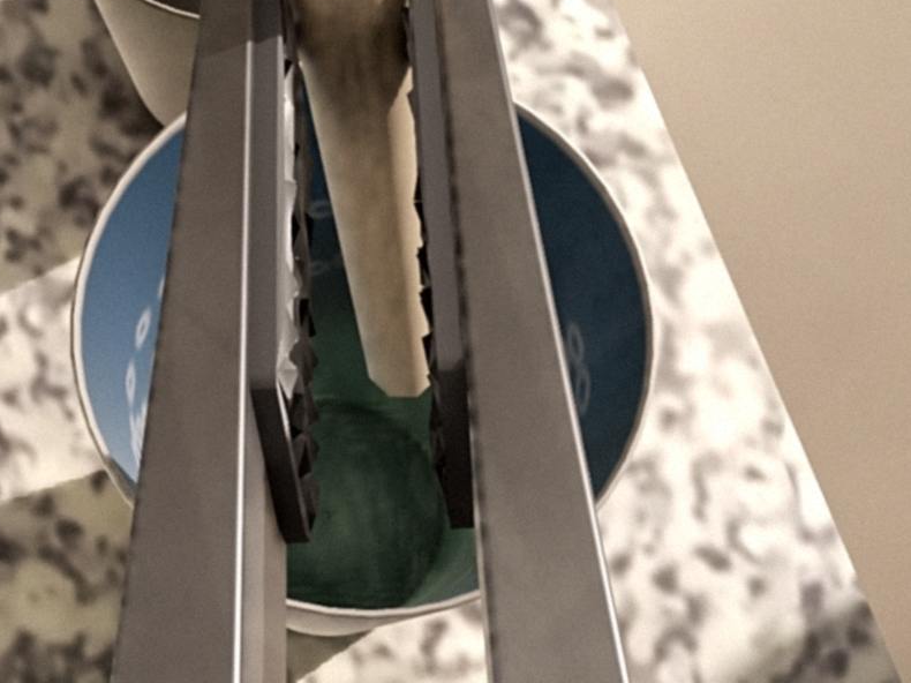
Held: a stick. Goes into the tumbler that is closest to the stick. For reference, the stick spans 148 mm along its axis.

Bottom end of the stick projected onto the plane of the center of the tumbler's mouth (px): [402, 366]
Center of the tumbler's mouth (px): [366, 317]
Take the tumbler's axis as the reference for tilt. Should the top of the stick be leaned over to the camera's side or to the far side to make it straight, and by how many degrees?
To the far side, 2 degrees.
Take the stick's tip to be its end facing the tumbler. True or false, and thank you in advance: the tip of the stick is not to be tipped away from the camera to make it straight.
True
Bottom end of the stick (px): [403, 363]
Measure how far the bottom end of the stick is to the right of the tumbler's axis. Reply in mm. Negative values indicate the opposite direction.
7.0
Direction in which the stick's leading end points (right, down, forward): [0.05, 0.41, 0.91]
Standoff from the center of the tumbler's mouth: 1.7 mm
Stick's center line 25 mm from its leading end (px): [395, 311]
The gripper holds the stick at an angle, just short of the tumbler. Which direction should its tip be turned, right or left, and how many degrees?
Left, 7 degrees
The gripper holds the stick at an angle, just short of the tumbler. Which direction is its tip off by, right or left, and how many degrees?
Right, 7 degrees
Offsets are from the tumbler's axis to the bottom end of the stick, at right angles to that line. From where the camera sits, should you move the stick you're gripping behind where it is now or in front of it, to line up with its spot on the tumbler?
Behind
